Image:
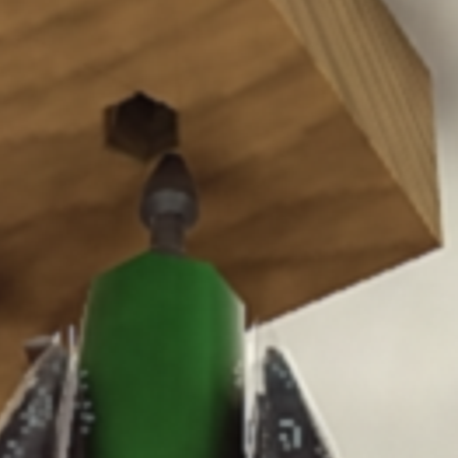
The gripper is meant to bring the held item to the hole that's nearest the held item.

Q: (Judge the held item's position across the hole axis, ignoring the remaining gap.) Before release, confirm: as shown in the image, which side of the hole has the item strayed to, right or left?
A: Right
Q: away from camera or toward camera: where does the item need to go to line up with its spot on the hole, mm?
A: toward camera, 1.2 mm
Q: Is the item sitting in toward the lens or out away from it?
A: out
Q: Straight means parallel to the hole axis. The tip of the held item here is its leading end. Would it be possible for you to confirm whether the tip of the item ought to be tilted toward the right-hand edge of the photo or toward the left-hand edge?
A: It ought to be tilted toward the right-hand edge.
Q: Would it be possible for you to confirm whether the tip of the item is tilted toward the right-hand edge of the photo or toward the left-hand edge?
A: It is tilted toward the left-hand edge.
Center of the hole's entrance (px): [141, 130]
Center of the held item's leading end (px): [172, 159]
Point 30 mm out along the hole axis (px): [74, 437]
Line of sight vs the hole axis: 38.6°
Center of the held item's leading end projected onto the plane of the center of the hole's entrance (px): [174, 149]
